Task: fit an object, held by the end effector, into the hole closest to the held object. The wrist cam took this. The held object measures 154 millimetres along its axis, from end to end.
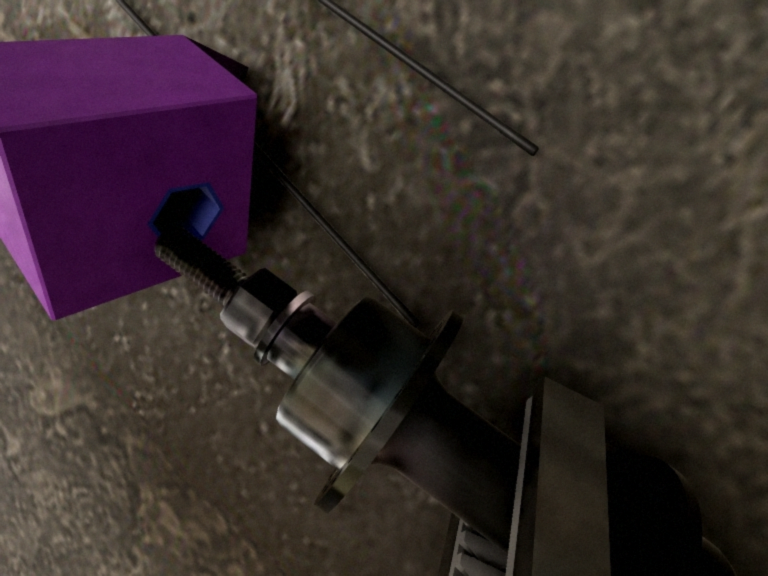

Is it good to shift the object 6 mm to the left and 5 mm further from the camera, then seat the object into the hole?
Not yet. That move goes the wrong way. Swing the object's tail end 11 degrees to the left and 17 degrees nearer to the camera, pivoting on its leading end. Shift the object 6 mm to the right and 5 mm further from the camera. Then guide it straight in.
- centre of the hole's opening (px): (187, 215)
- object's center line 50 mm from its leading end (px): (373, 393)
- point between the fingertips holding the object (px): (528, 427)
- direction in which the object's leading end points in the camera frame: [-0.81, -0.58, 0.08]
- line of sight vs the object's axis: 63 degrees
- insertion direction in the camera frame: [-0.67, -0.62, 0.41]
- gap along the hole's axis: 7 mm
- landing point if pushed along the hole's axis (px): (150, 220)
